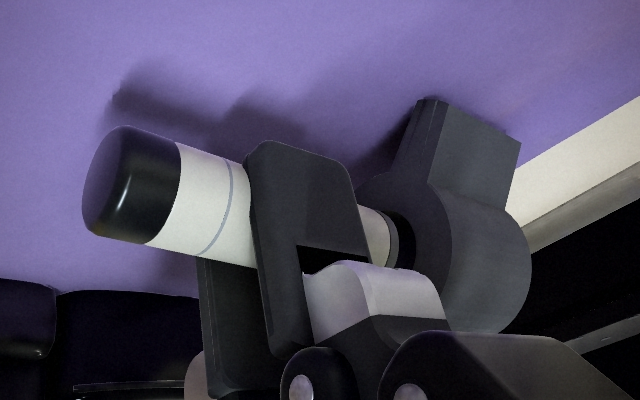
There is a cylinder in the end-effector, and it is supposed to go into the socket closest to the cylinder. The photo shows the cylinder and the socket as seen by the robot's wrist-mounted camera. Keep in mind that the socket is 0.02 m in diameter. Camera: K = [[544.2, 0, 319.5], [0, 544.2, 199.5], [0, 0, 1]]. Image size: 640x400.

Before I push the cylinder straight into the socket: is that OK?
Not yet. Swing the cylinder's rear end 3 deg down in the image and 3 deg towards the camera, pivoting on its leading end. Move the cylinder 3 mm away from the camera. Then push it straight in.
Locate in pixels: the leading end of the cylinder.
(369, 250)
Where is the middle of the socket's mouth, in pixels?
(382, 252)
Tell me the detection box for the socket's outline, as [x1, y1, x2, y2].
[351, 210, 416, 294]
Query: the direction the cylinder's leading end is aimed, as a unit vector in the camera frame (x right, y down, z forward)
[0.75, 0.25, 0.61]
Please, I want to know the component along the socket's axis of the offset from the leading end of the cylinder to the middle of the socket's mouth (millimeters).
7 mm
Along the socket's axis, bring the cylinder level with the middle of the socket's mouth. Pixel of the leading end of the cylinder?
(390, 255)
